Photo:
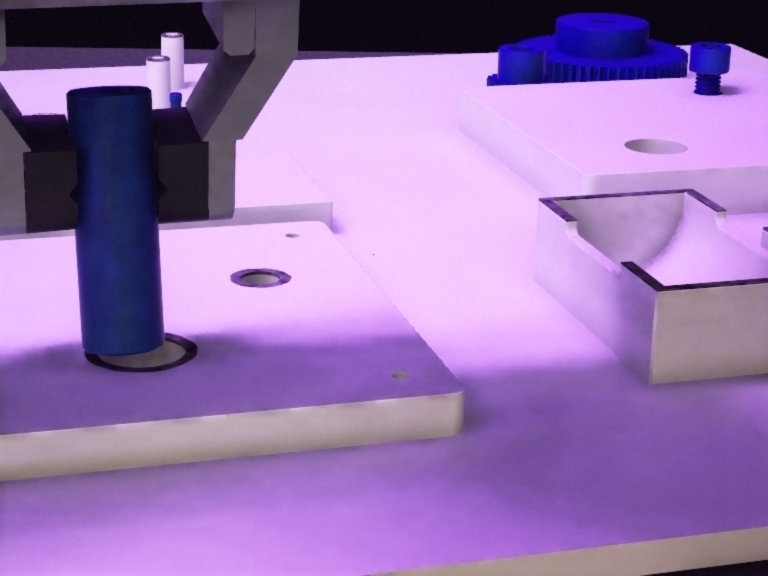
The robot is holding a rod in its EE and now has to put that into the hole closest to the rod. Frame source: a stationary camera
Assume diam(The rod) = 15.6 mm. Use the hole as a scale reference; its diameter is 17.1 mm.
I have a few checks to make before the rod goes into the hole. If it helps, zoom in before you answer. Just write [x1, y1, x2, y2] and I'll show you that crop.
[0, 60, 390, 450]
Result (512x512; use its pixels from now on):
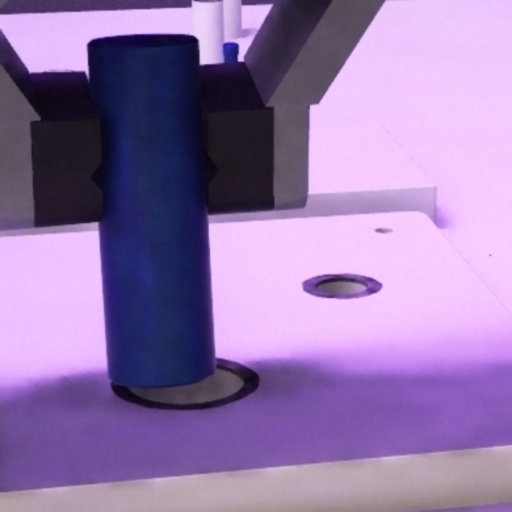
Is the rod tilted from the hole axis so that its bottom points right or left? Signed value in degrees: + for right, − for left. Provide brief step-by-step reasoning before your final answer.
Bottom at (162, 375)
30 mm back along its center line: (150, 171)
If it were straight, that would be at (156, 177)
The difference has a component of 5.8 px left
At about 7.14 px/mm, that's 5.8 / 7.14 = 0.8 mm
Its back end leans asin(0.8 / 30) = 2° that way, so its bottom points right
Final answer: 2
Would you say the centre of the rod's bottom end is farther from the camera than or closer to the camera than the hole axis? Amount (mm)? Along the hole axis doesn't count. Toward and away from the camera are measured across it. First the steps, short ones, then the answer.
Bottom at (162, 375), hole at (186, 382)
Gap along the axis ≈ 3.1 mm
Pushed straight in, it lands at (163, 395)
Its miss has a component of 12.2 px closer to the camera
Scale that way ≈ 2.49 px/mm
Offset = 12.2 / 2.49 = 4.9 mm
Final answer: 4.9 mm closer
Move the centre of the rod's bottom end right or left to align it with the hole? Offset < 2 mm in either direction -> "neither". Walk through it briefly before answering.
Bottom at (162, 375), hole at (186, 382)
Gap along the axis ≈ 3.1 mm
Pushed straight in, it lands at (163, 395)
Its miss has a component of 23.4 px left
Scale that way ≈ 6.88 px/mm
Offset = 23.4 / 6.88 = 3.4 mm
Final answer: right
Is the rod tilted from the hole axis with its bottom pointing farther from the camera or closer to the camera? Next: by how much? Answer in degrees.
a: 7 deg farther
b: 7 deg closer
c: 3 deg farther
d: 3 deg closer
b
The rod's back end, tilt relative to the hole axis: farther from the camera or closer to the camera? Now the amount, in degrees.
7 deg farther
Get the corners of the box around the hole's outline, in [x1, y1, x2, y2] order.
[127, 361, 244, 403]
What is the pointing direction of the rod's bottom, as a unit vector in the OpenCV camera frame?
[0.02, 0.98, 0.21]
